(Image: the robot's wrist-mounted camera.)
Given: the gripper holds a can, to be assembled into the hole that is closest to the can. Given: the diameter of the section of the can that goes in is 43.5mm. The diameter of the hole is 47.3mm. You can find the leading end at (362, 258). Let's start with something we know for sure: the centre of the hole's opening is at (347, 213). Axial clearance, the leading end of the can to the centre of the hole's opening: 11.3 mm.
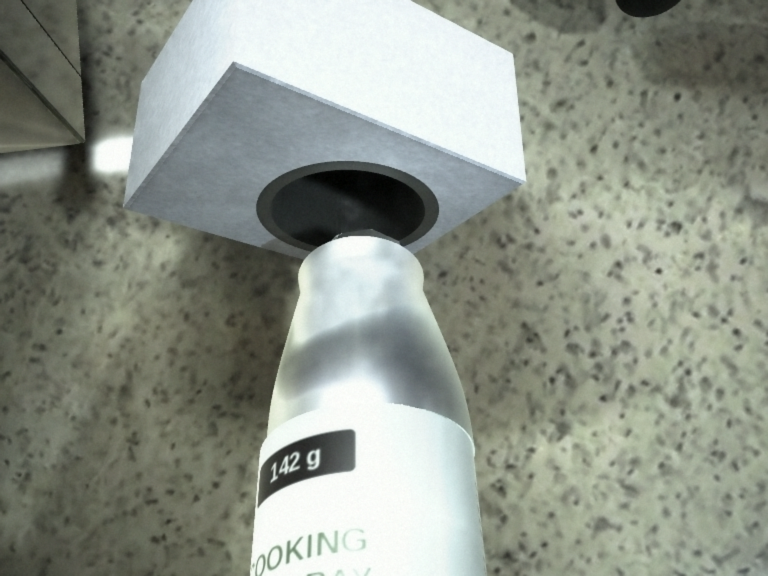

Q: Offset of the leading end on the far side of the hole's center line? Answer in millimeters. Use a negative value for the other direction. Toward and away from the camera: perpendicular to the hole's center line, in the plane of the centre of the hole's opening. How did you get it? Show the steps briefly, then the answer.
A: Leading end at (362, 258), hole at (347, 213)
Gap along the axis ≈ 11.3 mm
Pushed straight in, it lands at (362, 225)
Its miss has a component of 11.9 px away from the camera
Scale that way ≈ 1.63 px/mm
Offset = 11.9 / 1.63 = 7.3 mm
=> +7.3
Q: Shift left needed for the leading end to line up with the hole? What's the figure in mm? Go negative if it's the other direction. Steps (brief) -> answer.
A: Leading end at (362, 258), hole at (347, 213)
Gap along the axis ≈ 11.3 mm
Pushed straight in, it lands at (362, 225)
Its miss has a component of 14.9 px right
Scale that way ≈ 3.27 px/mm
Offset = 14.9 / 3.27 = 4.6 mm
=> +4.6
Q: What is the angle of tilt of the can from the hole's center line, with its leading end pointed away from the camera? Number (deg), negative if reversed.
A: +15
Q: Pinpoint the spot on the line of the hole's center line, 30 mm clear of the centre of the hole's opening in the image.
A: (347, 304)
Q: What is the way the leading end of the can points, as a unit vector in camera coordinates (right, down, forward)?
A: [-0.03, -0.77, 0.64]
